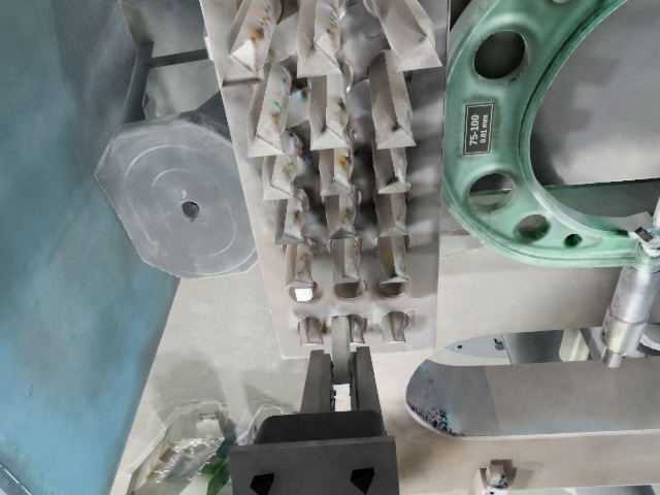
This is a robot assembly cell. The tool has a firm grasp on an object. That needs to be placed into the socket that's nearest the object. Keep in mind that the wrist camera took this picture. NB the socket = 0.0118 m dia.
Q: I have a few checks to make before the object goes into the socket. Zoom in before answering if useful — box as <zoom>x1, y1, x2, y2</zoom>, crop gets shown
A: <zoom>270, 240, 430, 400</zoom>
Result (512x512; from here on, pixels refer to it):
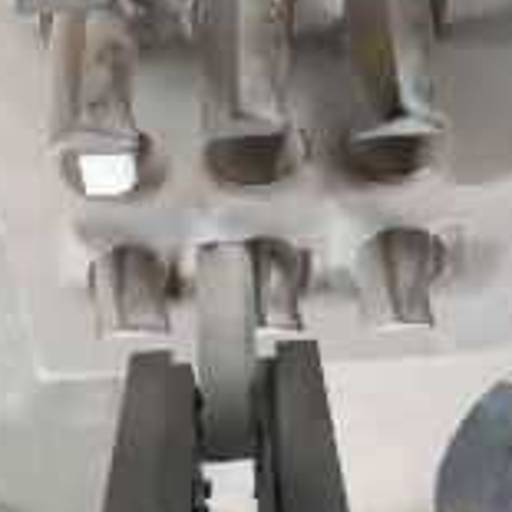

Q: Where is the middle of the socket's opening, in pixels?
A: [254, 154]

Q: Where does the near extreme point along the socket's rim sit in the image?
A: [254, 116]

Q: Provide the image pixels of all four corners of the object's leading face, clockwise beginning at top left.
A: [194, 243], [248, 238], [253, 268], [200, 272]

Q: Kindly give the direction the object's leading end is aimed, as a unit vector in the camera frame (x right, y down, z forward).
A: [-0.02, -0.75, 0.66]

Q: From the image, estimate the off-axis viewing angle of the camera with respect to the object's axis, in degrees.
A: 57 degrees

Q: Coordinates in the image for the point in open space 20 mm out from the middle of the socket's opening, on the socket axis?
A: [258, 280]

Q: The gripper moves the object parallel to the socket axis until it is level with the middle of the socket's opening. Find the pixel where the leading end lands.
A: [223, 167]

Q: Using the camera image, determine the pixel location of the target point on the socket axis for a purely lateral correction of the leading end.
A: [257, 242]

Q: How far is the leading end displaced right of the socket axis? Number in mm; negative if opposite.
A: -4

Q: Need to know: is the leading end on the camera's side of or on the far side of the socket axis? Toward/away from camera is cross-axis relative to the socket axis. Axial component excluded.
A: Far side

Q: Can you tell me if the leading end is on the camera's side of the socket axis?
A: No

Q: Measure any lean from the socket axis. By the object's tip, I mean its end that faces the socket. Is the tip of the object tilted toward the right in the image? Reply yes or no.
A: no

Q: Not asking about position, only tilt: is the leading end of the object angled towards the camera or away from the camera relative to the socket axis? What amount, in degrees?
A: Towards, 10 degrees

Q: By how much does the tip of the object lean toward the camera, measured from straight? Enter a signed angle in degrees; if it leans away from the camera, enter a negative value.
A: 10°
